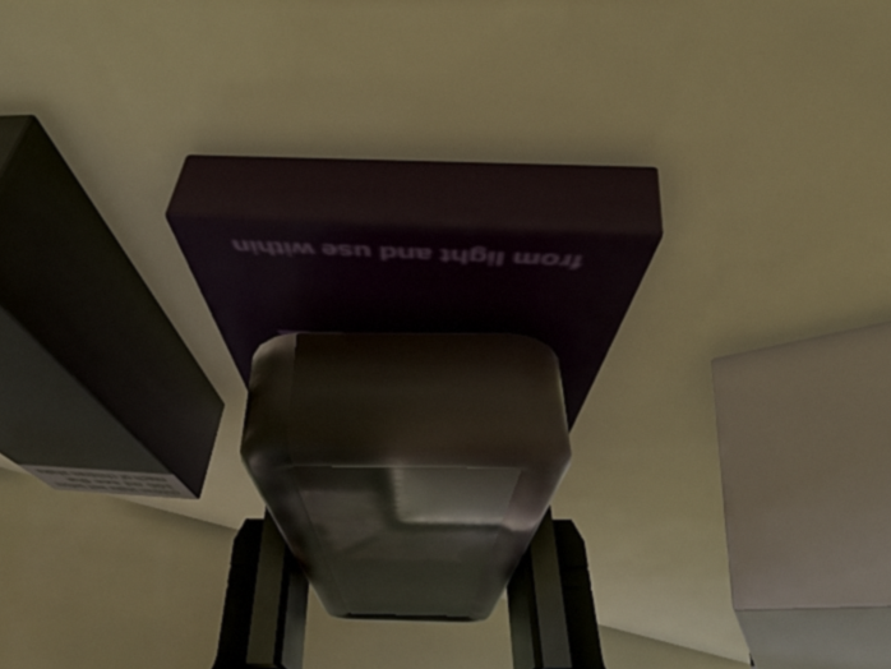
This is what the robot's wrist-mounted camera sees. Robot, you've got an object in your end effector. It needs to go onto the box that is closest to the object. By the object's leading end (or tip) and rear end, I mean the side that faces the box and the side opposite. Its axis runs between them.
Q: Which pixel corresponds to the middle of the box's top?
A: (408, 469)
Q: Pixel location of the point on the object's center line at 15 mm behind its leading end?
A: (406, 544)
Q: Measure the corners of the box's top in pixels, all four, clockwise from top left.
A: (148, 211), (670, 232), (508, 567), (321, 548)
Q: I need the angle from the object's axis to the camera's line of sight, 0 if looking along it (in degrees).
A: 64
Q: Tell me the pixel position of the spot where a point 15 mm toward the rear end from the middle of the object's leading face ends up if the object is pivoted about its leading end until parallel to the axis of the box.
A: (399, 544)
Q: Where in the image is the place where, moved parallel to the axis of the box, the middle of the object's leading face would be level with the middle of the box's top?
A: (410, 457)
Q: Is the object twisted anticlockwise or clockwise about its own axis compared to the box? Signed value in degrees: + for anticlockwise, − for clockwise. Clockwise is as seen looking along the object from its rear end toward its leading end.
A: -1
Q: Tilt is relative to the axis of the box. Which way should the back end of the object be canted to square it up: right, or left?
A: It should be canted left.
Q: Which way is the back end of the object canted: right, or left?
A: It's canted right.
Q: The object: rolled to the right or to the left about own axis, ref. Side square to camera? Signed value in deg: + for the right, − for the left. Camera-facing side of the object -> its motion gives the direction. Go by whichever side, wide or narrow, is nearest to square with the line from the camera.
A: 0
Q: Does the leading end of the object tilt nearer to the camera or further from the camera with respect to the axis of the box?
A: further
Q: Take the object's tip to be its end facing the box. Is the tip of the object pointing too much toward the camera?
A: No
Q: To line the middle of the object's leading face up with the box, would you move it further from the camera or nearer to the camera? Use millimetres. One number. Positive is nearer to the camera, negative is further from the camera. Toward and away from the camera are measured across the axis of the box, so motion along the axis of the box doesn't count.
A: -6.5
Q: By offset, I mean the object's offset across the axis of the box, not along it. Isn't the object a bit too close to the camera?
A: Yes
